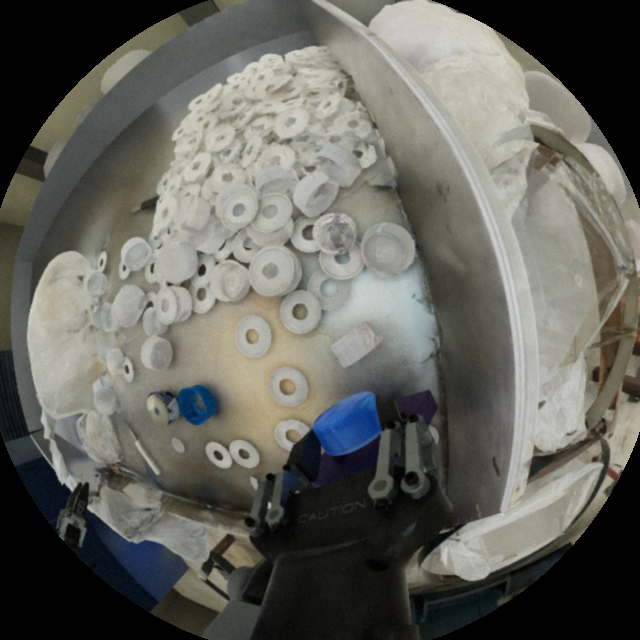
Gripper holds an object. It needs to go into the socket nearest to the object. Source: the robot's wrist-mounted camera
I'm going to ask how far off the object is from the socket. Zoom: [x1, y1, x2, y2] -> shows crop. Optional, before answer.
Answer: [270, 390, 400, 520]
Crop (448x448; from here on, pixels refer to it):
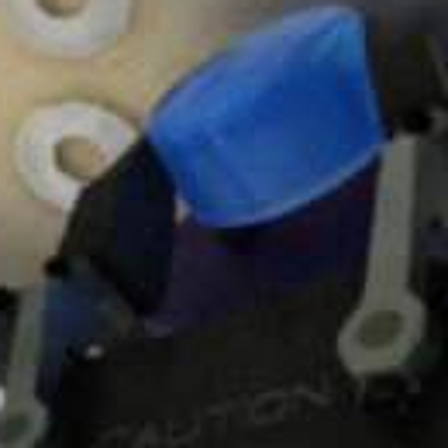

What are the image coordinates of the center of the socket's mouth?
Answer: (314, 181)

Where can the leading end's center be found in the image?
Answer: (297, 149)

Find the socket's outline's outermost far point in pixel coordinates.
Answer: (292, 146)

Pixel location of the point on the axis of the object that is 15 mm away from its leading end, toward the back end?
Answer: (267, 99)

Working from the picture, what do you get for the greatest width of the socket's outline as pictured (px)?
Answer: 229

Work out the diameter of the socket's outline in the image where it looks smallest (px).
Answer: 94

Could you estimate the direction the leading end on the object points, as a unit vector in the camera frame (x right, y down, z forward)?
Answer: [0.50, 0.86, -0.11]

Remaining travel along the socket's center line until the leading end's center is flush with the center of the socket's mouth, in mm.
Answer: 18.7 mm

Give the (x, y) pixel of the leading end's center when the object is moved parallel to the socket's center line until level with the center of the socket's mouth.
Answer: (334, 206)

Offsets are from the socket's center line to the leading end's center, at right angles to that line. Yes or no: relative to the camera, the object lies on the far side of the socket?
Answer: No

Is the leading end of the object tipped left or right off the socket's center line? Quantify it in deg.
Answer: 1 degree left
